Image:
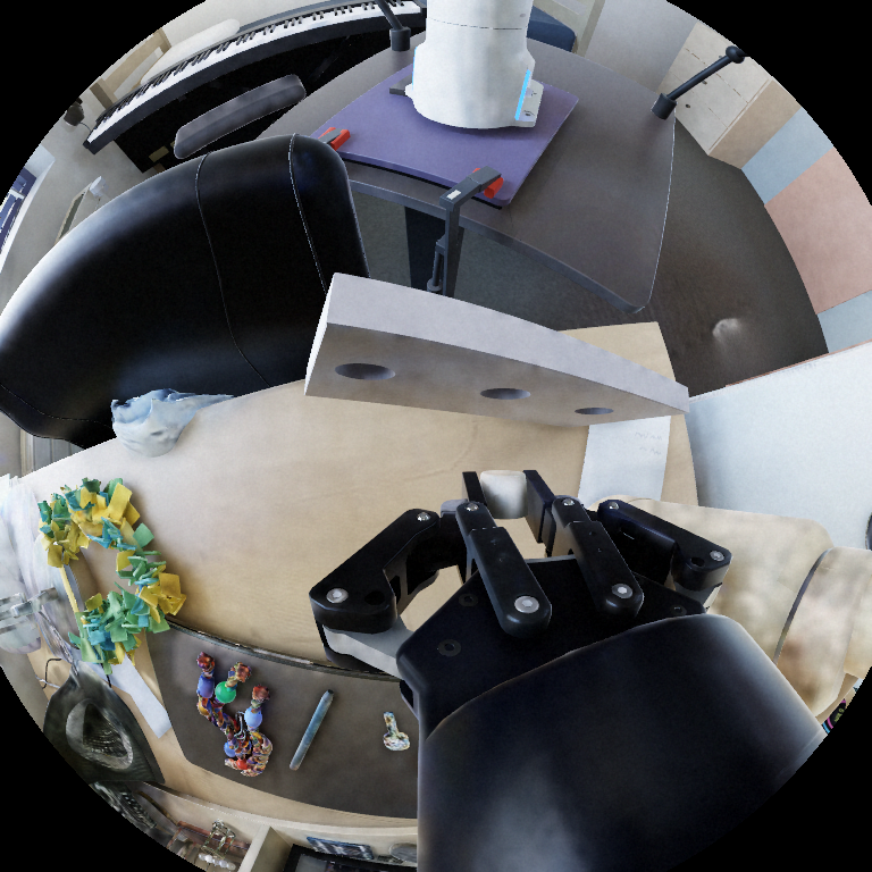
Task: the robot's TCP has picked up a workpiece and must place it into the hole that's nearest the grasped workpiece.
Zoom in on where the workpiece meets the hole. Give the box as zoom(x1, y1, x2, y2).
zoom(420, 330, 620, 530)
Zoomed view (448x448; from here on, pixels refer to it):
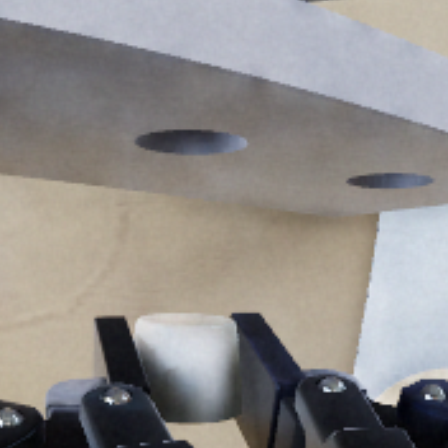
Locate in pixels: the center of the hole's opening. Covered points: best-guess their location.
(191, 143)
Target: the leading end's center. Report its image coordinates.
(186, 318)
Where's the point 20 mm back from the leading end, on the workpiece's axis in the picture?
(183, 408)
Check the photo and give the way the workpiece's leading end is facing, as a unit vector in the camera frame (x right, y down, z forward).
[0.01, -1.00, -0.01]
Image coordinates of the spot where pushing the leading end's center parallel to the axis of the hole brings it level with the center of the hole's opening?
(190, 142)
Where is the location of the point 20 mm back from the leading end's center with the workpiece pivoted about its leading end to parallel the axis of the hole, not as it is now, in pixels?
(181, 409)
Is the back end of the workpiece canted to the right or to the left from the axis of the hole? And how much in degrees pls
right, 1 degree
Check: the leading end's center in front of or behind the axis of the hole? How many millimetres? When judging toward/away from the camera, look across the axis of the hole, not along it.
Unclear from this view: somewhere between 9 mm in front and 2 mm behind. I'd look again from closer, or from another side.
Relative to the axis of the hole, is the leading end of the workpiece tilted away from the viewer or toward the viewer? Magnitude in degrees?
toward, 6 degrees
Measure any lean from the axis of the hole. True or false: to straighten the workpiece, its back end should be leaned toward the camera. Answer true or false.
true
